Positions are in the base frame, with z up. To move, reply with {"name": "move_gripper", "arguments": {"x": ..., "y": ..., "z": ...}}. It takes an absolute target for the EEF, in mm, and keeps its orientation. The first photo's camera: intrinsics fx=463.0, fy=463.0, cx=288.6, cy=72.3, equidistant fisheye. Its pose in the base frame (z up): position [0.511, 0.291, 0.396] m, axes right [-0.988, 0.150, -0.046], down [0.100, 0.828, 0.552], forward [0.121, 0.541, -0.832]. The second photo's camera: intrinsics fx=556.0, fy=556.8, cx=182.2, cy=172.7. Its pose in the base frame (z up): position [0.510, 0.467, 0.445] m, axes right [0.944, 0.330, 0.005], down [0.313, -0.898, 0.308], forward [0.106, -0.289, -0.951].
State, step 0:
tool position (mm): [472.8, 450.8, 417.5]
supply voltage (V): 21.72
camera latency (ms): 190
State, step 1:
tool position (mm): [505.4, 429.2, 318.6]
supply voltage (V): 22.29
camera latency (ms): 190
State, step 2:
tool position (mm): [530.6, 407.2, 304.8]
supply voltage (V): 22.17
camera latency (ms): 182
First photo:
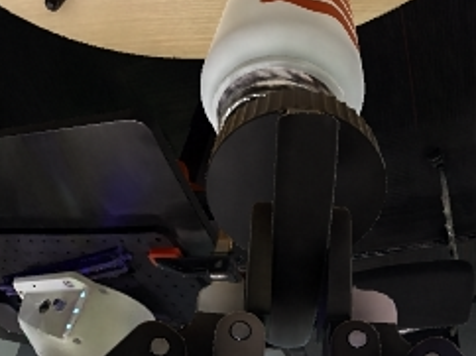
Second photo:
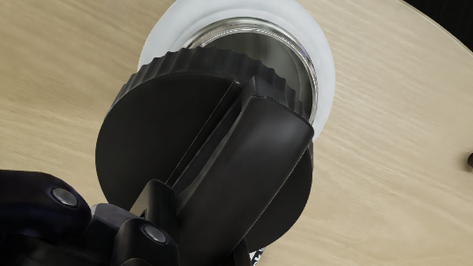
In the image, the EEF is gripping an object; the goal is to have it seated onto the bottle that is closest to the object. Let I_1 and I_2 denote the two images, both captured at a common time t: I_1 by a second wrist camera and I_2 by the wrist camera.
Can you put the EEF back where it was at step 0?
{"name": "move_gripper", "arguments": {"x": 472.8, "y": 450.8, "z": 417.5}}
